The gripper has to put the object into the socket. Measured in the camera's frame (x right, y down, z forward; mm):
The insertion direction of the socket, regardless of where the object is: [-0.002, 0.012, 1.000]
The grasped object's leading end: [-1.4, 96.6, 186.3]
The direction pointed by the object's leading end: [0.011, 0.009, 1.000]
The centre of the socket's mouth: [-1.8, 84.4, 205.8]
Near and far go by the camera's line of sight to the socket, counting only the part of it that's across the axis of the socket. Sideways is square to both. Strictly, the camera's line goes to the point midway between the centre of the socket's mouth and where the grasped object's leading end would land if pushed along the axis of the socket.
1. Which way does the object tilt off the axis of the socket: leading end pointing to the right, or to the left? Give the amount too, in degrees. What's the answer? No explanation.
right, 1 degree
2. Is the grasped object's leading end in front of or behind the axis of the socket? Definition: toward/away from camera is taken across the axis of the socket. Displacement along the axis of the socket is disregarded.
behind
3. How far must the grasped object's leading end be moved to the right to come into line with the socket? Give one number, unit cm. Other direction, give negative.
-0.1
